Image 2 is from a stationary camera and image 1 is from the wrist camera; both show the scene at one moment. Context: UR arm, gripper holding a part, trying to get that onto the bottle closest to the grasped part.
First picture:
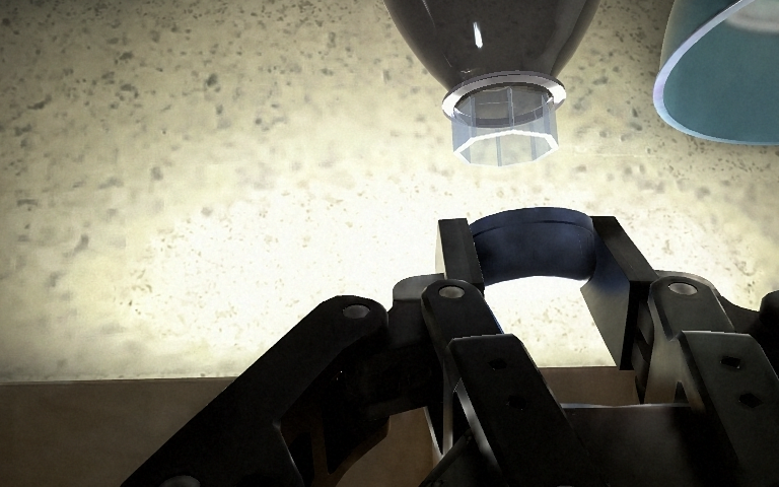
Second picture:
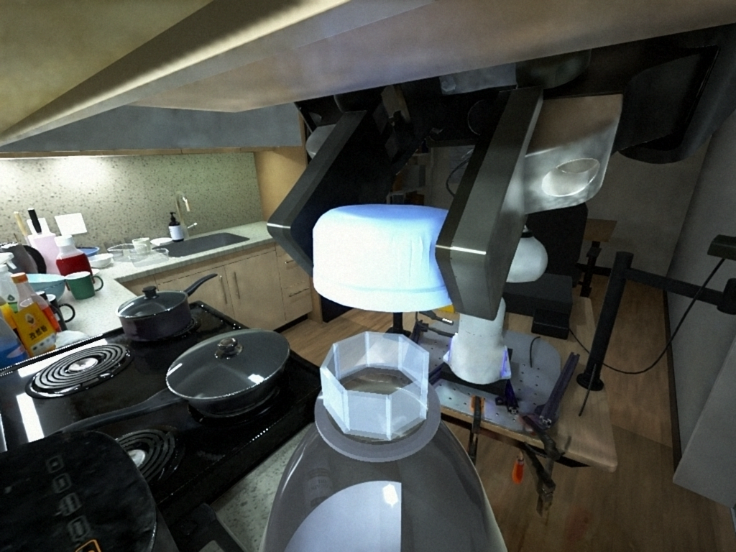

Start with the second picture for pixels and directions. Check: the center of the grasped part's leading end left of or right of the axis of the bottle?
Right

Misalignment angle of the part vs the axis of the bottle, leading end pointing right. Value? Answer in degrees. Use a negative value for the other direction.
-3

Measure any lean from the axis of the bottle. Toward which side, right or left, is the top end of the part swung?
right

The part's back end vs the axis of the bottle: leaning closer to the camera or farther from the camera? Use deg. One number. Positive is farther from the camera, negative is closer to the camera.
3

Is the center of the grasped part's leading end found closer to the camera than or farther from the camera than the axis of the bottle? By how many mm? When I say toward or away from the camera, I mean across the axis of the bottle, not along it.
Closer, 1 mm

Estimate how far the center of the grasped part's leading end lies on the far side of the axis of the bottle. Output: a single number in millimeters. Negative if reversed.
-1

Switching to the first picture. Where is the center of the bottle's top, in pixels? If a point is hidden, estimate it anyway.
(506, 151)

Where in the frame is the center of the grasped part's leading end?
(525, 229)

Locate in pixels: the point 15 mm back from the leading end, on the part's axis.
(531, 287)

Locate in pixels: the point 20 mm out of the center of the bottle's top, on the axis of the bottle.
(511, 226)

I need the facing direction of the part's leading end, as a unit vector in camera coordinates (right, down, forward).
[-0.03, -0.95, 0.30]

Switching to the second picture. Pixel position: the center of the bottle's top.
(376, 360)

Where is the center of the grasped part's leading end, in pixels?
(389, 281)

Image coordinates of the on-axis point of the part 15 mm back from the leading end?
(392, 210)

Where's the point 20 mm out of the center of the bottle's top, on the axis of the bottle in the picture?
(373, 284)

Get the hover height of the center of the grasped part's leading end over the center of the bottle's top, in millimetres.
21 mm

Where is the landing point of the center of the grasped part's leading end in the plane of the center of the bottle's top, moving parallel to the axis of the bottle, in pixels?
(390, 363)

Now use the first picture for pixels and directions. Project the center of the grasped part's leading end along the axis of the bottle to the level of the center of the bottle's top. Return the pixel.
(520, 149)

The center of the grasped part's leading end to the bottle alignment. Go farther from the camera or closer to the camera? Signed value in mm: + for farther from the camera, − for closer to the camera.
0
